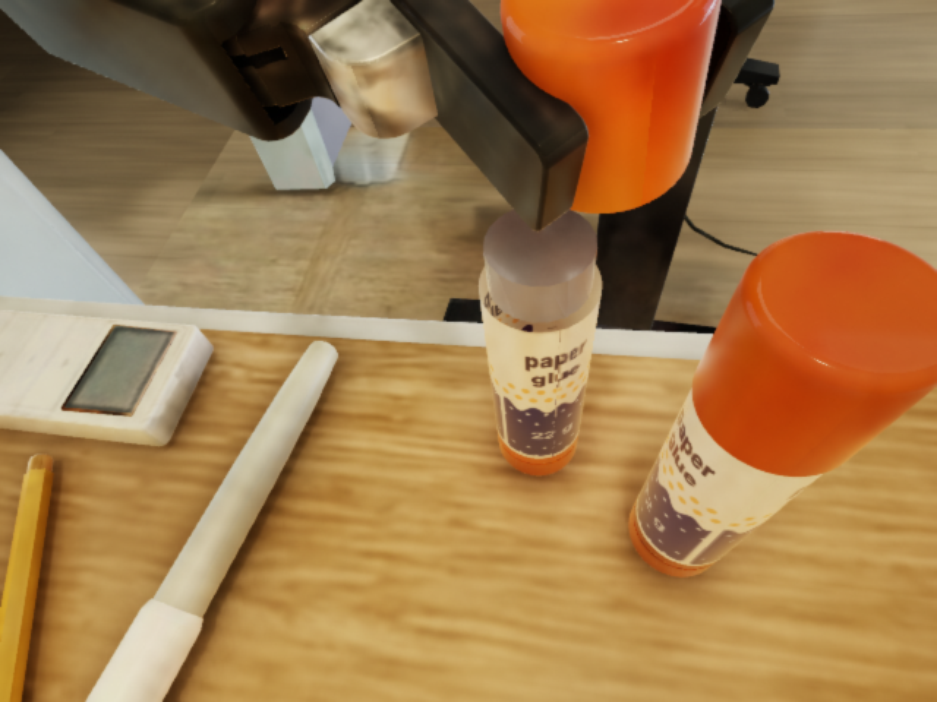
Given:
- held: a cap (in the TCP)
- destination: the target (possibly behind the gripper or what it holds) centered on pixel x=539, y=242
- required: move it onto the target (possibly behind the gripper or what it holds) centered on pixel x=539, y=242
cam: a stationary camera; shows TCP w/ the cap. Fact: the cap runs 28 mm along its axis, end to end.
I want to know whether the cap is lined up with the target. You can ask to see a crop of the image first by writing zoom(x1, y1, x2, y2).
zoom(390, 0, 850, 460)
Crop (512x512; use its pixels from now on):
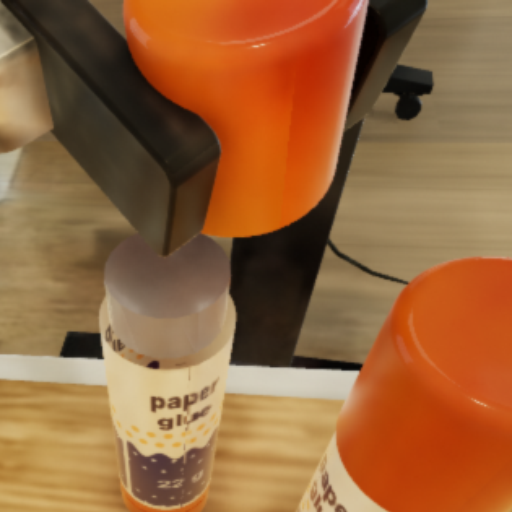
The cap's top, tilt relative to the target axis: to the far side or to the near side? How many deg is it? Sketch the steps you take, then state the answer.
Leading end at (239, 166)
20 mm back along its center line: (240, 40)
If it were straight, that would be at (257, 21)
The difference has a component of 14.7 px to the near side
At about 4.32 px/mm, that's 14.7 / 4.32 = 3.4 mm
Its top leans asin(3.4 / 20) = 10° that way, so its leading end points to the far side
Final answer: Near side, 10 deg
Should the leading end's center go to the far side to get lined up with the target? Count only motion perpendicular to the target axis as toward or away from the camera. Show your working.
Leading end at (239, 166), target at (166, 269)
Gap along the axis ≈ 17.2 mm
Pushed straight on, it lands at (228, 252)
Its miss has a component of 19.0 px to the far side
Scale that way ≈ 4.23 px/mm
Offset = 19.0 / 4.23 = 4.5 mm
Final answer: No
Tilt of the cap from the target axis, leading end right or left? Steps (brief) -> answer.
Leading end at (239, 166)
20 mm back along its center line: (240, 40)
If it were straight, that would be at (257, 21)
The difference has a component of 16.9 px left
At about 8.69 px/mm, that's 16.9 / 8.69 = 1.9 mm
Its top leans asin(1.9 / 20) = 5° that way, so its leading end points right
Final answer: Right
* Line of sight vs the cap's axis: 44 deg
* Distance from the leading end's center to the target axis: 11.0 mm
